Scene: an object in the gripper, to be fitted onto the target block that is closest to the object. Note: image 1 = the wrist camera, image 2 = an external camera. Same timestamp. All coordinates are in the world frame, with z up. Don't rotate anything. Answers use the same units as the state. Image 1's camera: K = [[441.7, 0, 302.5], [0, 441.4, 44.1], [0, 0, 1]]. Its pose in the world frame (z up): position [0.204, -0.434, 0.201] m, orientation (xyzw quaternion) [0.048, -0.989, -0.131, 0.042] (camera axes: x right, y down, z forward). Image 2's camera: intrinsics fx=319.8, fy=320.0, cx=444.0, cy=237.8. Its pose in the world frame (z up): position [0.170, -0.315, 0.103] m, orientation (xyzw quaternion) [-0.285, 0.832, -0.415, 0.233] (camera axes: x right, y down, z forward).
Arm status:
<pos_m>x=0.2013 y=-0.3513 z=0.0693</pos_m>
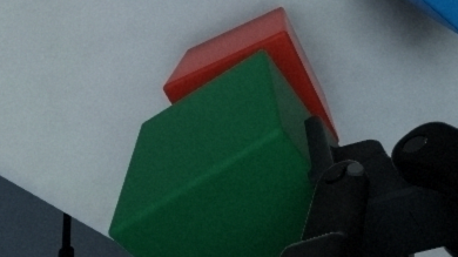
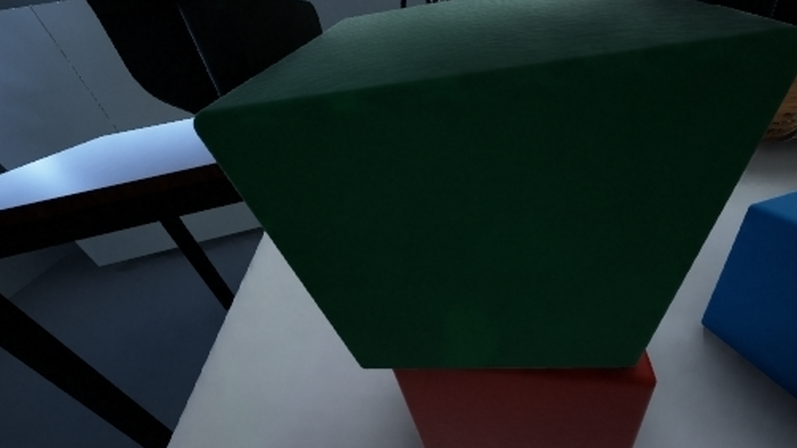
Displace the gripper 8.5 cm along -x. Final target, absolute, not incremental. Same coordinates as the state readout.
x=0.1163 y=-0.3513 z=0.0693
